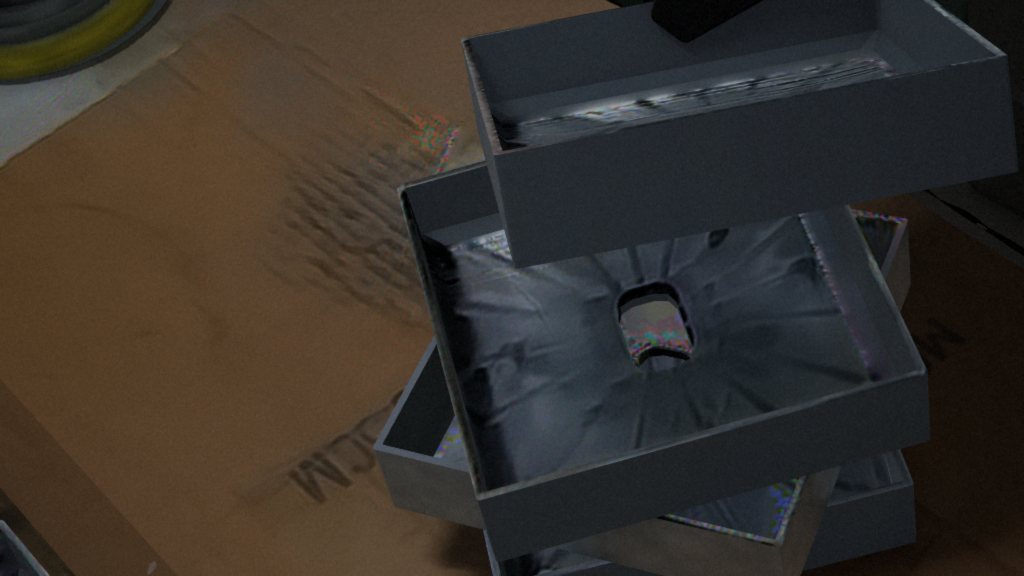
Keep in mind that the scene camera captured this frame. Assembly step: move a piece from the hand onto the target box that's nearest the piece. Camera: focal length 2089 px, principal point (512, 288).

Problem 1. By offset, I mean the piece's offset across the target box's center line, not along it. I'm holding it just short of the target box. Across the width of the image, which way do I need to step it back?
To the left.
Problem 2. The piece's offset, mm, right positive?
28 mm
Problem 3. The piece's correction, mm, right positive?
-28 mm
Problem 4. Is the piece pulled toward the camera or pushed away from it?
pushed
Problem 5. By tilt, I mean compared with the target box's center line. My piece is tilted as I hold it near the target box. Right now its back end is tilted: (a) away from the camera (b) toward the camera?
a
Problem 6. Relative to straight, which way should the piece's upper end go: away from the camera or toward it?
Its upper end should go toward the camera.
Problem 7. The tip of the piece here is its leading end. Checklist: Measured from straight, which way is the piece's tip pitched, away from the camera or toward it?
The tip is pitched 27° toward the camera.
